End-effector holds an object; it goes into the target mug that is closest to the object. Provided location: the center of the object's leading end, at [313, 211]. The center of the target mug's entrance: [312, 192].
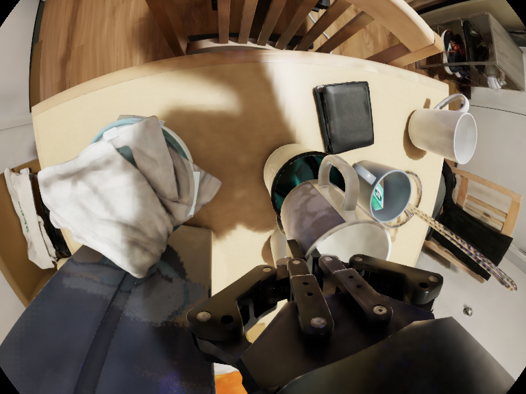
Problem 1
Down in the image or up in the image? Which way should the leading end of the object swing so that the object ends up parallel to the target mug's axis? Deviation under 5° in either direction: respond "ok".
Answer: ok
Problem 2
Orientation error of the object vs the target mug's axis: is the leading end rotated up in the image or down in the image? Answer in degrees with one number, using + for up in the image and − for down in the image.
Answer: 1
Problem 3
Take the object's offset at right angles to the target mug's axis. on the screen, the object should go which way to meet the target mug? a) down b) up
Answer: b
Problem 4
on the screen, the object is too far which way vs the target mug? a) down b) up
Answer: a
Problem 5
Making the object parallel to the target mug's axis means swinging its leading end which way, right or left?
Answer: Left
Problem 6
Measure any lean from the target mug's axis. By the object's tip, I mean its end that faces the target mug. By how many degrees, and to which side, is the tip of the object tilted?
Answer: 3° to the right
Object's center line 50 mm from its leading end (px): [330, 235]
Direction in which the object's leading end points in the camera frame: [-0.09, -0.38, 0.92]
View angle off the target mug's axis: 30°
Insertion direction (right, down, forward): [-0.14, -0.37, 0.92]
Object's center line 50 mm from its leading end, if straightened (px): [332, 234]
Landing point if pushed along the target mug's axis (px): [304, 199]
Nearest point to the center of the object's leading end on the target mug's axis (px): [322, 203]
